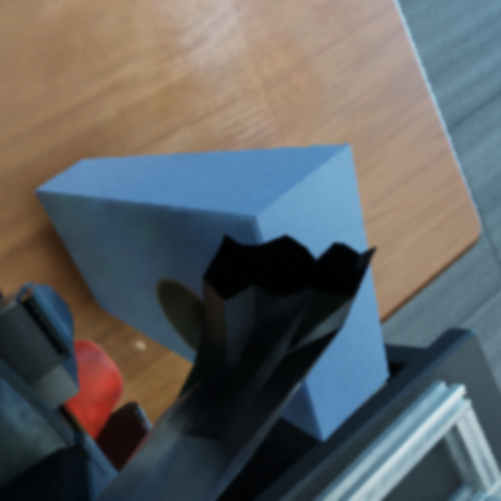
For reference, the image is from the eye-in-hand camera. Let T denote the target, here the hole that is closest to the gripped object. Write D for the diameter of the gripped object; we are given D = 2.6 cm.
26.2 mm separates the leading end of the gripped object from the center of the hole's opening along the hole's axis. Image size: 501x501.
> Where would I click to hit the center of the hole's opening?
(192, 323)

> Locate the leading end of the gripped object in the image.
(108, 359)

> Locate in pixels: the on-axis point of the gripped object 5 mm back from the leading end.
(93, 372)

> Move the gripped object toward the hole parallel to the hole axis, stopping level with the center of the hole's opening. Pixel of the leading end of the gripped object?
(184, 300)

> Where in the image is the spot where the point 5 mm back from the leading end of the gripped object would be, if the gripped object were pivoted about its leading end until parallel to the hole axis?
(93, 371)

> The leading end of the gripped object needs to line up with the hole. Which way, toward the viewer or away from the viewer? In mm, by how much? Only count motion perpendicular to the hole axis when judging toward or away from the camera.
6.6 mm away

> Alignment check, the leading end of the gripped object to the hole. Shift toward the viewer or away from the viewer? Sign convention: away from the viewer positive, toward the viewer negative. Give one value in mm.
6.6

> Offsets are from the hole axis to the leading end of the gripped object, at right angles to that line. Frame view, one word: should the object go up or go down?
down

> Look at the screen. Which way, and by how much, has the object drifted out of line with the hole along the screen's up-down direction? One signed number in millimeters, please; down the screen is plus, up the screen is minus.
-6.3 mm

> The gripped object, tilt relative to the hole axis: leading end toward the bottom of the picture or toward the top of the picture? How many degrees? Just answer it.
1° up
